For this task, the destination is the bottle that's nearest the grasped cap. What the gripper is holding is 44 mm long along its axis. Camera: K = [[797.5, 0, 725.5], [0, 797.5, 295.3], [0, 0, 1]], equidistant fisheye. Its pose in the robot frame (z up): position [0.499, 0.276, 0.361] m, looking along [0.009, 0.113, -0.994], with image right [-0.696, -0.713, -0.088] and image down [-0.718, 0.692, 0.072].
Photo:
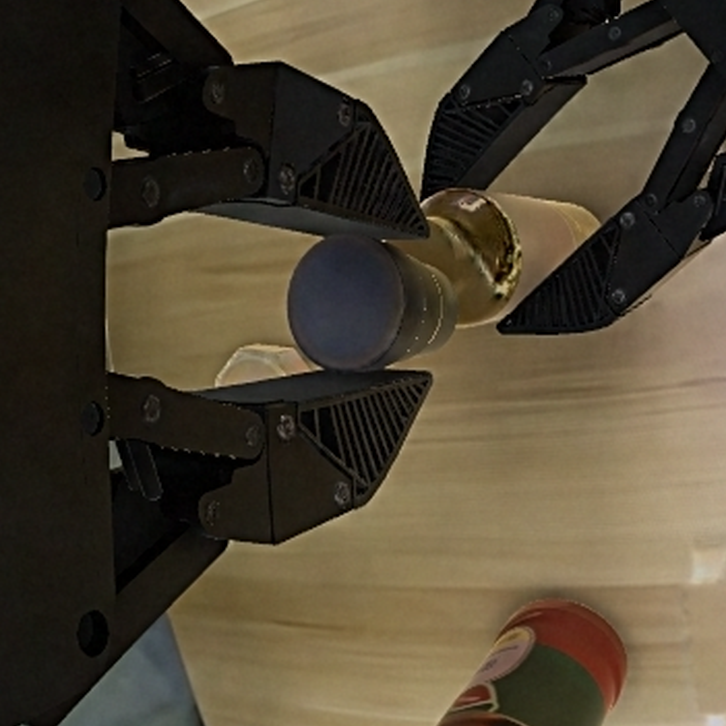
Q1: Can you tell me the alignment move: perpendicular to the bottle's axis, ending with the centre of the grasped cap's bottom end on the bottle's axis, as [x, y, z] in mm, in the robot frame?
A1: [11.3, -8.2, 0.0]
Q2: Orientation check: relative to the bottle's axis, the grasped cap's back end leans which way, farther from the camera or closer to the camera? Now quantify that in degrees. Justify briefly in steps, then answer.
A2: Leading end at x=416, y=310
30 mm back along its center line: x=370, y=306
If it were straight, that would be at x=363, y=320
The difference has a component of 7.6 px closer to the camera
At about 3.32 px/mm, that's 7.6 / 3.32 = 2.3 mm
Its back end leans asin(2.3 / 30) = 4° that way, so its leading end points farther from the camera
Answer: Closer, 4°
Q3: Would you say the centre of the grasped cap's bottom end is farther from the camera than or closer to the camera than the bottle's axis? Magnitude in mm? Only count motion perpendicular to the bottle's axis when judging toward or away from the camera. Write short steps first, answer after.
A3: Leading end at x=416, y=310, bottle at x=417, y=260
Gap along the axis ≈ 5.0 mm
Pushed straight on, it lands at x=424, y=308
Its miss has a component of 1.1 px closer to the camera
Scale that way ≈ 3.0 px/mm
Offset = 1.1 / 3.0 = 0.4 mm
Answer: Closer, 0.4 mm
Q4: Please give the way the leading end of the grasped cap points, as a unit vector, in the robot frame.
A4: [-0.04, 0.13, -0.99]
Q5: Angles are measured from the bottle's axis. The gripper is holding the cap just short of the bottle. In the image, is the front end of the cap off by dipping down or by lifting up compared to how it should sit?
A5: down
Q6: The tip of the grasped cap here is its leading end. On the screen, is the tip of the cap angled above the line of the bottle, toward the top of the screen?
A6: No
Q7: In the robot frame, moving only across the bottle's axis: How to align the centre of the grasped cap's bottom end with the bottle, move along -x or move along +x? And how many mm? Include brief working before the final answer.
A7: Move down in the image ≈ -14.0 mm, along [-0.79, 0.61, 0.00]
Move farther from the camera ≈ 0.4 mm, along [0.61, 0.79, 0.00]
x: -14.0 × -0.79 + 0.4 × 0.61 = 11.3 mm
Answer: +x, 11.3 mm
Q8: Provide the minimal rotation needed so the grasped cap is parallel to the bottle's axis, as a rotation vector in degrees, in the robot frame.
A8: [-7, -2, 0]
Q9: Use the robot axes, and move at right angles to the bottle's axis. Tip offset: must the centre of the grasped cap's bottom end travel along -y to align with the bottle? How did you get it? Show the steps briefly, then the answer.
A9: Move down in the image ≈ -14.0 mm, along [-0.79, 0.61, 0.00]
Move farther from the camera ≈ 0.4 mm, along [0.61, 0.79, 0.00]
y: -14.0 × 0.61 + 0.4 × 0.79 = -8.2 mm
Answer: Yes
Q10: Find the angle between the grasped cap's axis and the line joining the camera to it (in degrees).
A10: 24°
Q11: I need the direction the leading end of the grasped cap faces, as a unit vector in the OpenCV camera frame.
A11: [0.02, 0.05, 1.00]
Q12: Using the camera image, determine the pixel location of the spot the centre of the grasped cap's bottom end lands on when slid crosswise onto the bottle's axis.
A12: x=409, y=261
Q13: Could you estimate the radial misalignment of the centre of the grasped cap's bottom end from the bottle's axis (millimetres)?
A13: 14.0 mm
